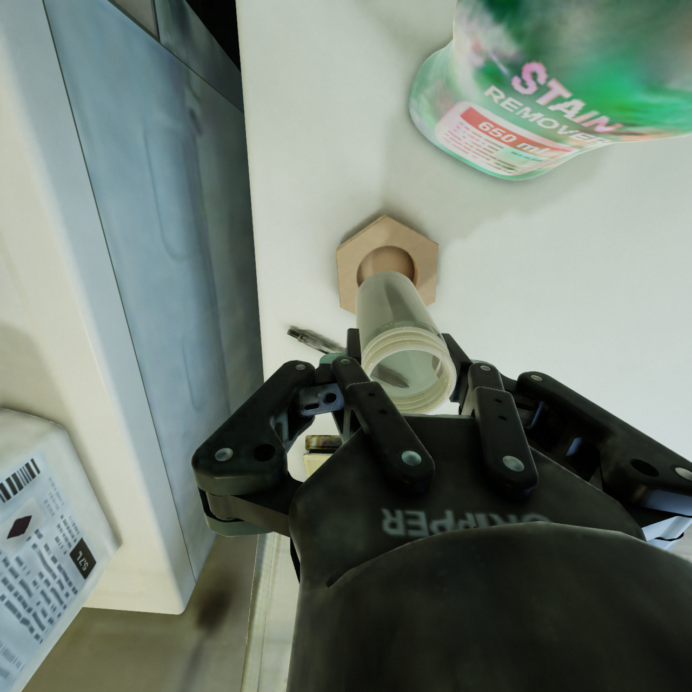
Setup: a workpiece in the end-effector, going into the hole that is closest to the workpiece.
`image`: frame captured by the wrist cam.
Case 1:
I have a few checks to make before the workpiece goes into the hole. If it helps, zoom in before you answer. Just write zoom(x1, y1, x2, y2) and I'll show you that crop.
zoom(280, 200, 530, 450)
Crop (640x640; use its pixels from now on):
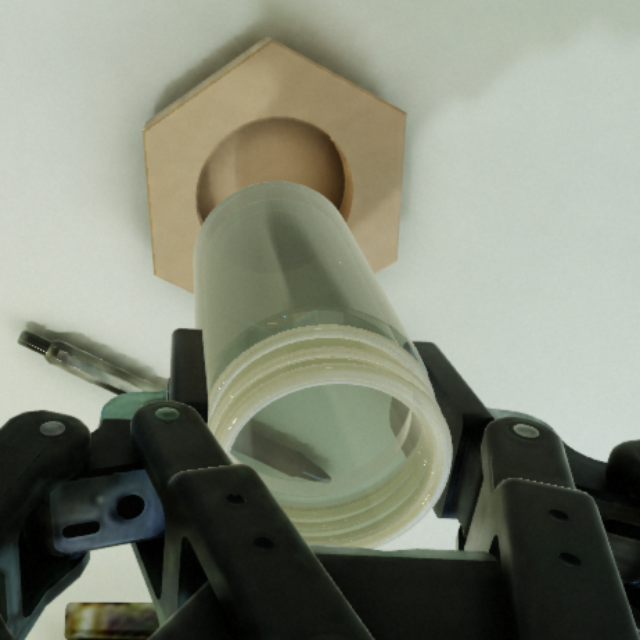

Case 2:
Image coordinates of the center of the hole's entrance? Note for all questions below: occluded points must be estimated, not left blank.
(274, 198)

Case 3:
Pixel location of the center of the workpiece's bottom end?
(270, 255)

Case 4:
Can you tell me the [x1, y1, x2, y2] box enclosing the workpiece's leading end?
[194, 179, 347, 323]

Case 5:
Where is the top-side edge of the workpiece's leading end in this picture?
(276, 179)

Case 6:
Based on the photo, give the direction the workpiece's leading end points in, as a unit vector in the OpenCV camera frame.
[0.02, -0.50, 0.86]

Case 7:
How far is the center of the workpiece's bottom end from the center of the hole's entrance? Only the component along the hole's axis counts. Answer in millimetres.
Can't tell exactly when looking along the axis: probably 21 to 48 mm. A side view would settle it.

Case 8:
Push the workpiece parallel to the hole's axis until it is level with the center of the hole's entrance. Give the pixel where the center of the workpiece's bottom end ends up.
(262, 230)

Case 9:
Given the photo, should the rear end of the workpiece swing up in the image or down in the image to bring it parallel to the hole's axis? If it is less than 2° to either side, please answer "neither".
Up

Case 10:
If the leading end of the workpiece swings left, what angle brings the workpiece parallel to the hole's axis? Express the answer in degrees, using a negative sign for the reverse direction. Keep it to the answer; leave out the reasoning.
-1

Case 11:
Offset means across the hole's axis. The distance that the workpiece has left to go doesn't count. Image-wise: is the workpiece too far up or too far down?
Too far down

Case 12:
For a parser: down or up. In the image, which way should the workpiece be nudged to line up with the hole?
up
